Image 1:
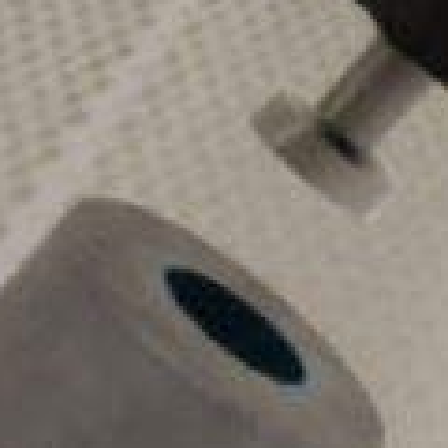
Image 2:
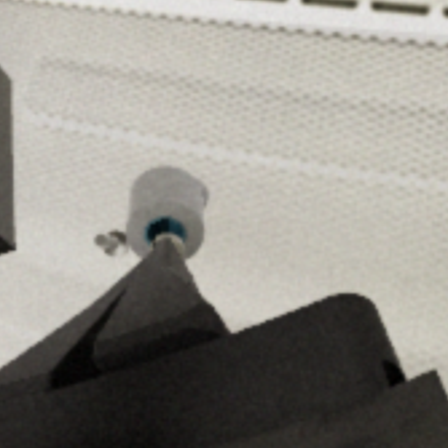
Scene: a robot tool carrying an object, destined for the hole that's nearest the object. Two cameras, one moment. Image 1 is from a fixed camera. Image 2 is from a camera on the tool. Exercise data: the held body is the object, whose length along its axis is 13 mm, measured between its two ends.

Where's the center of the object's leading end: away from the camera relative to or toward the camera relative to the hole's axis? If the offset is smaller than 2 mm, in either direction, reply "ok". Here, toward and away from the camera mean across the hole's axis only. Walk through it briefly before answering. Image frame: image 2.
Image 2: leading end at (167, 246), hole at (165, 234)
Image 1: leading end at (313, 166), hole at (237, 325)
Let g be the gap along the axis, d the offset away from image 2's camera, and s the offset to the right in image 2
s ≈ 0.7 mm
In image 2 it looks 3.5 mm out along the axis: 0.55 g + 0.83 d = 3.5
In image 1 it looks 10.0 mm out along the axis: 0.96 g + 0.04 d + 0.29 s = 10.0
Solving: g = 10.3 mm, d = -2.6 mm
Answer: toward
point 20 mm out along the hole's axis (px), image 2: (164, 275)
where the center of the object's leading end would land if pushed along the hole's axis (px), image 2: (167, 226)
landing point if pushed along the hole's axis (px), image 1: (200, 294)
